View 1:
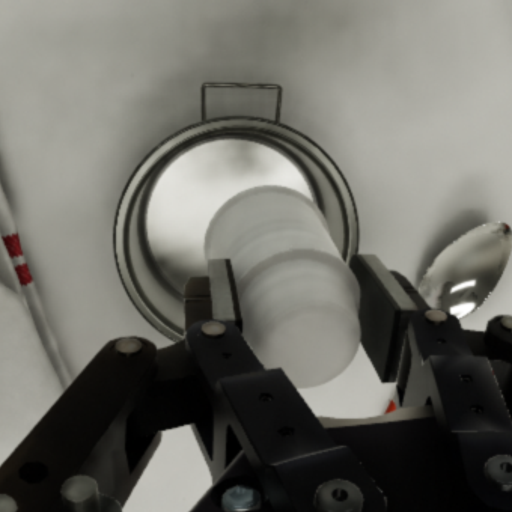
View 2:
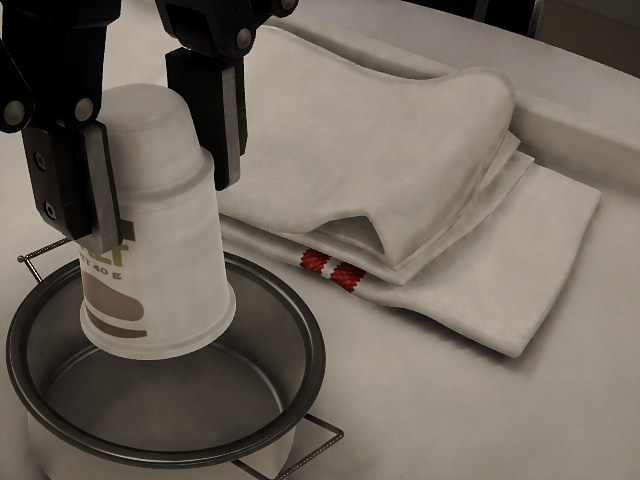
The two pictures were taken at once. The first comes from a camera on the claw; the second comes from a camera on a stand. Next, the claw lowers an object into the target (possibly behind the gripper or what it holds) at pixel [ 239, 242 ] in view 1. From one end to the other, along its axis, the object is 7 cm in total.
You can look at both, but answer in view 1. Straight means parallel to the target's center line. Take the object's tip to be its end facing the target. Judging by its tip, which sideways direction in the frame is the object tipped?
Left
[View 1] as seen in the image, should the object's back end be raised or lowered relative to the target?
it should be raised.
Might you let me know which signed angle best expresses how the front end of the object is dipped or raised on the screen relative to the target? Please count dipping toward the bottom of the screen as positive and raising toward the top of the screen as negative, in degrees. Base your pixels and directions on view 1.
-10°
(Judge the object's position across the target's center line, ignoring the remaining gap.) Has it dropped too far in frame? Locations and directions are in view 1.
No
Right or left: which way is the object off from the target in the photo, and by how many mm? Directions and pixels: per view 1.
Right, 8.6 mm
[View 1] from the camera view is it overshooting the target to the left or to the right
to the right
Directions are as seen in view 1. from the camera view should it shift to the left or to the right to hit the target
to the left
